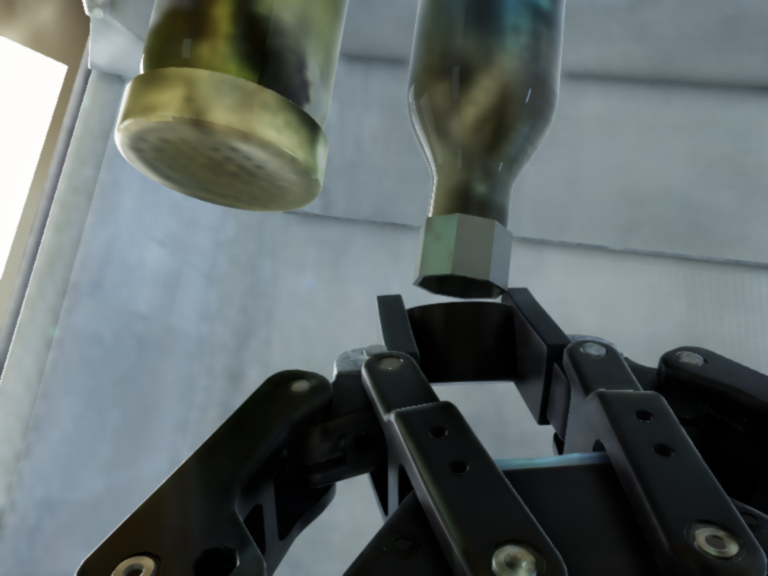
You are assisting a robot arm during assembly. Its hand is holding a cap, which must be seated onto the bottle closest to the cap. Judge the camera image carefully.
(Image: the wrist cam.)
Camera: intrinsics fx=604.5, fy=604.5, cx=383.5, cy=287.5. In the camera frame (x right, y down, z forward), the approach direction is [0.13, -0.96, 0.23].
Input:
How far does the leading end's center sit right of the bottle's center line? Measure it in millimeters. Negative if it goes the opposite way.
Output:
0.1
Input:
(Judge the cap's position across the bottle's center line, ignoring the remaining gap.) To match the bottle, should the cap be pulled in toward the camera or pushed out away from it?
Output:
Pulled in
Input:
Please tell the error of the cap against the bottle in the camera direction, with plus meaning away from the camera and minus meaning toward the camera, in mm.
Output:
+3.5 mm
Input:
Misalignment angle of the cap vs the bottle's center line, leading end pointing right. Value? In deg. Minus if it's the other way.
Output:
-9
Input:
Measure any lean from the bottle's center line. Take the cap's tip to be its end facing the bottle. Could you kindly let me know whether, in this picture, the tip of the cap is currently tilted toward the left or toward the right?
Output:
The tip is tilted toward the left.
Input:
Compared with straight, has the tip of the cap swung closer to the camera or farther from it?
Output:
closer
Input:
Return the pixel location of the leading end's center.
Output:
(456, 309)
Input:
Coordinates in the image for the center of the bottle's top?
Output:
(458, 288)
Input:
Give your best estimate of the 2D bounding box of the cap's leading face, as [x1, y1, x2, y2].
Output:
[400, 300, 514, 317]
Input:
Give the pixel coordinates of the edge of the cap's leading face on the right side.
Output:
(514, 307)
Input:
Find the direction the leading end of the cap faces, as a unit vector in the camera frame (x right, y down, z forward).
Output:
[-0.04, -0.98, 0.18]
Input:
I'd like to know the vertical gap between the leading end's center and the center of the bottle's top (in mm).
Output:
5.3
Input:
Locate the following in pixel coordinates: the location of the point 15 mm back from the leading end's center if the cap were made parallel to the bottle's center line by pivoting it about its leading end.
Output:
(450, 364)
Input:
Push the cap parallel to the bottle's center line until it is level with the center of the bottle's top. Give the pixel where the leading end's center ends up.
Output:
(458, 291)
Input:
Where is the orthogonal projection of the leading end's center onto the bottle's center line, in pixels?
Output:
(456, 307)
